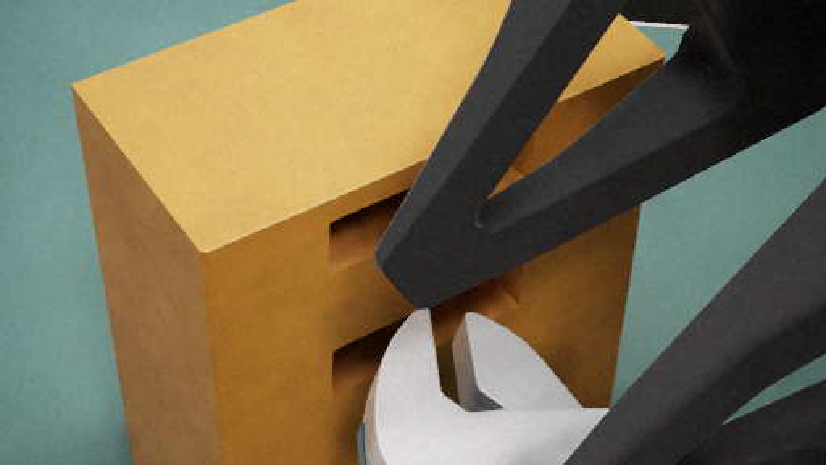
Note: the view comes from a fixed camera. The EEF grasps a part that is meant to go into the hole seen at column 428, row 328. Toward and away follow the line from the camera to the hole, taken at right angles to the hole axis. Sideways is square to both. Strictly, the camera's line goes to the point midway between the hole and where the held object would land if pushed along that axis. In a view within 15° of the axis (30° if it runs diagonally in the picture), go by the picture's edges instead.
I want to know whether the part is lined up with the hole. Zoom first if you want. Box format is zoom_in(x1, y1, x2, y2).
zoom_in(150, 35, 580, 465)
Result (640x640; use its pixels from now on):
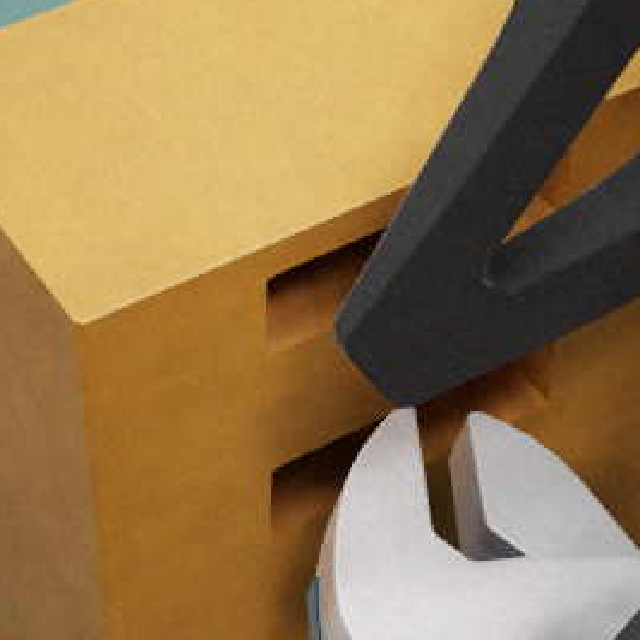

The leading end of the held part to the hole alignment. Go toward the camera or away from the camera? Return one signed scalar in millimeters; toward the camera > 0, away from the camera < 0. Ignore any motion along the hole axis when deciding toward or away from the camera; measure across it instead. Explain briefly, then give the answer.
Leading end at (382, 432), hole at (414, 436)
Gap along the axis ≈ 4.7 mm
Pushed straight in, it lands at (360, 407)
Its miss has a component of 56.6 px toward the camera
Scale that way ≈ 4.6 px/mm
Offset = 56.6 / 4.6 = 12.3 mm
So: -12.3

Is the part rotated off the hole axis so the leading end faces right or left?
Right

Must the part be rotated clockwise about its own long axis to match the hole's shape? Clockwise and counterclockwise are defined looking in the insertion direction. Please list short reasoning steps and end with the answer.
Across its leading end, its midline runs from (360, 440) to (403, 424)
Matched to the hole, that would run from (360, 442) to (403, 422)
So it's rolled about 6° clockwise
So: No

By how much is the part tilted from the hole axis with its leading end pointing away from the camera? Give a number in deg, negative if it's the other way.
-11

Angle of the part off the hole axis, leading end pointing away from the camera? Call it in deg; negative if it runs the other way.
-11
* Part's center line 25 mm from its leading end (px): (492, 603)
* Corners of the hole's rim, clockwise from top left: (268, 471), (554, 336), (548, 403), (270, 537)
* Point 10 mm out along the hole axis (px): (459, 489)
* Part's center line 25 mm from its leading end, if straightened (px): (502, 574)
